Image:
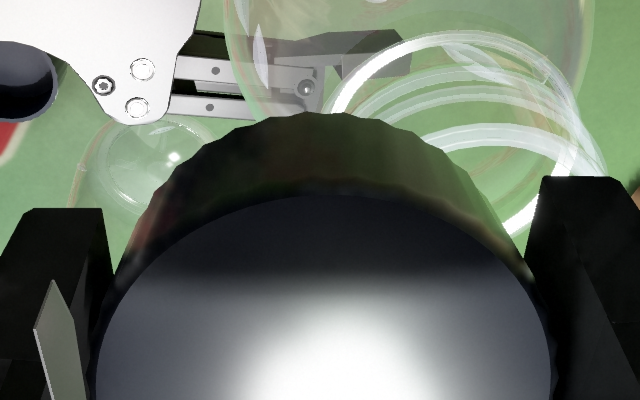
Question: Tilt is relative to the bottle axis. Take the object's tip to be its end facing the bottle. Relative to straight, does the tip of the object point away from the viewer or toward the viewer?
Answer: away
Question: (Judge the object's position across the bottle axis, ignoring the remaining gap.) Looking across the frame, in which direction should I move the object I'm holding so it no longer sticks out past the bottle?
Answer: To the right.
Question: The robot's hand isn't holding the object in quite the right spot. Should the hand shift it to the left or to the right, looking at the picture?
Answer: It should shift it to the right.
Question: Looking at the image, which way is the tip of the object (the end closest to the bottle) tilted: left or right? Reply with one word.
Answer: left
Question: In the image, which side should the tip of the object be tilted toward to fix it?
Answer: Right
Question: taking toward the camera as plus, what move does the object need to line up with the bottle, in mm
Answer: -5.2 mm
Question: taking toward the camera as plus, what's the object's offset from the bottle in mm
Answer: +5.2 mm
